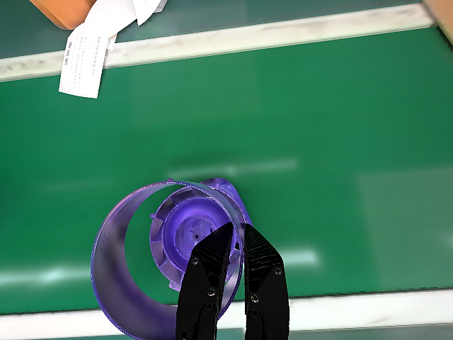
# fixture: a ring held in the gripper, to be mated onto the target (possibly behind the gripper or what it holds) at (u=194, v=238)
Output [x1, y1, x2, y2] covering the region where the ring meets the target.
[90, 120, 310, 340]
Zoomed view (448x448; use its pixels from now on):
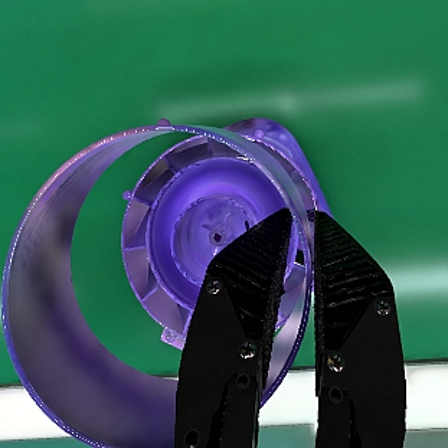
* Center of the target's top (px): (213, 241)
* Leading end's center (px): (189, 247)
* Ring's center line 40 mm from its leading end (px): (165, 271)
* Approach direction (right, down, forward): [0.06, 0.16, 0.98]
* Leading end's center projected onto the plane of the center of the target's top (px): (199, 239)

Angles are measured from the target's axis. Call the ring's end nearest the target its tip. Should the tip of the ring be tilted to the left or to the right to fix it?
The tip should be tilted to the right.

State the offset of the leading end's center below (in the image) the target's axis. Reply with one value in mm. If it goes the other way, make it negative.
-0.6
